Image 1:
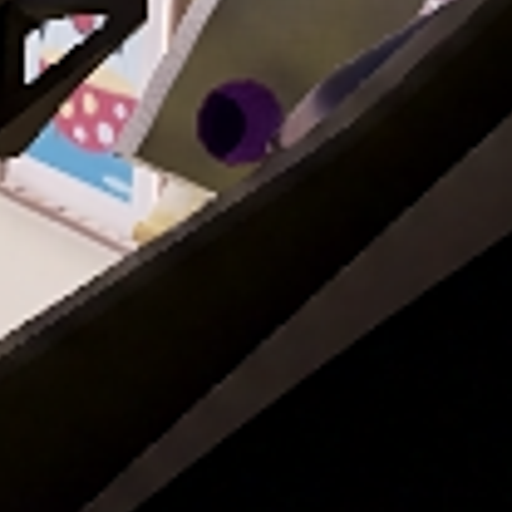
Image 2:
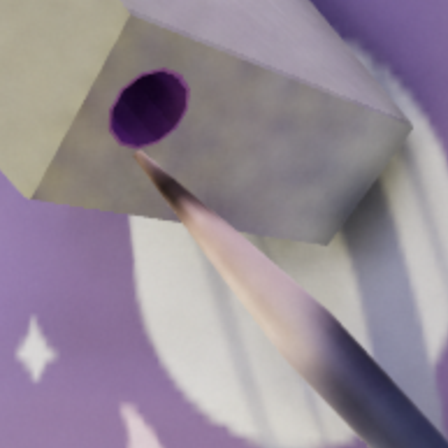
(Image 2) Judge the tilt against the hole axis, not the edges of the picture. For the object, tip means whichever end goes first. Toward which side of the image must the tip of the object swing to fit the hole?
Right
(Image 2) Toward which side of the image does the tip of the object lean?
Left
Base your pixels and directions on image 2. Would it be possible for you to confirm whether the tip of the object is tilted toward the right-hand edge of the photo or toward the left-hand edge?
It is tilted toward the left-hand edge.
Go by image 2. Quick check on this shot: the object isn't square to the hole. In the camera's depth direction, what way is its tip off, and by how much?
Toward the camera, 14°
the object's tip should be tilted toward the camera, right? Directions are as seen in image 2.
no
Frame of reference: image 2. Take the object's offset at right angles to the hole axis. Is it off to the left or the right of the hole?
left
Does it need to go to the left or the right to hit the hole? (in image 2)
right
